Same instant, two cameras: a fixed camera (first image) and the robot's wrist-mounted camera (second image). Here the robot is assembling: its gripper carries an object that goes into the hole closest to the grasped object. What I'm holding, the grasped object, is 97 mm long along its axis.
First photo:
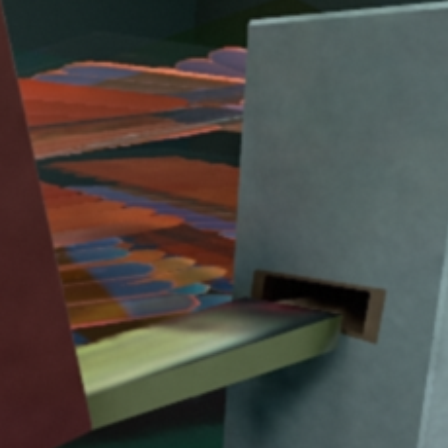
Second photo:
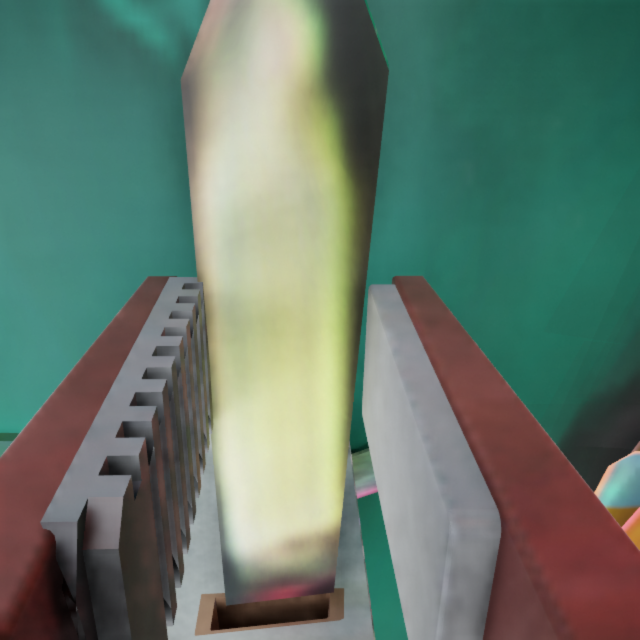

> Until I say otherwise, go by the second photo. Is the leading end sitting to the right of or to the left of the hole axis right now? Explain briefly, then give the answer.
Leading end at [281, 590], hole at [271, 611]
Gap along the axis ≈ 1.5 mm
Pushed straight in, it lands at [281, 595]
Its miss has a component of 9.9 px to the right
Scale that way ≈ 6.02 px/mm
Offset = 9.9 / 6.02 = 1.6 mm
So: Right
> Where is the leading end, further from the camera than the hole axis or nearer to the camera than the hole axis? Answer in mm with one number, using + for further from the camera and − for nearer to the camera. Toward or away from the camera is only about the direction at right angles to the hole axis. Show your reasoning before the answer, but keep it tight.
The second photo: leading end at [281, 590], hole at [271, 611]
The first photo: leading end at [292, 317], hole at [311, 298]
Let g be the gap along the axis, d the offset away from the second photo's camera, and s the offset to the right in the second photo
s ≈ 1.6 mm
In the second photo it looks 3.0 mm out along the axis: 0.44 g + 0.9 d - 0.01 s = 3.0
In the first photo it looks 2.7 mm out along the axis: 0.74 g + 0.19 d + 0.64 s = 2.7
Solving: g = 1.6 mm, d = 2.6 mm
So: +2.6
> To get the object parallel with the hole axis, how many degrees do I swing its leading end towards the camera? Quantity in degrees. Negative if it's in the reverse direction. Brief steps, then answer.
Leading end at [281, 590]
50 mm back along its center line: [280, 342]
If it were straight, that would be at [280, 372]
The difference has a component of 32.5 px further from the camera
At about 5.58 px/mm, that's 32.5 / 5.58 = 5.8 mm
Its back end leans asin(5.8 / 50) = 7° that way, so its leading end points nearer to the camera
So: -7
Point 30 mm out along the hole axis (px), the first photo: [115, 329]
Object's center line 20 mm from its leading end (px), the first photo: [167, 355]
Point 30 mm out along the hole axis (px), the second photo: [269, 502]
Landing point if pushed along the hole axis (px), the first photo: [301, 315]
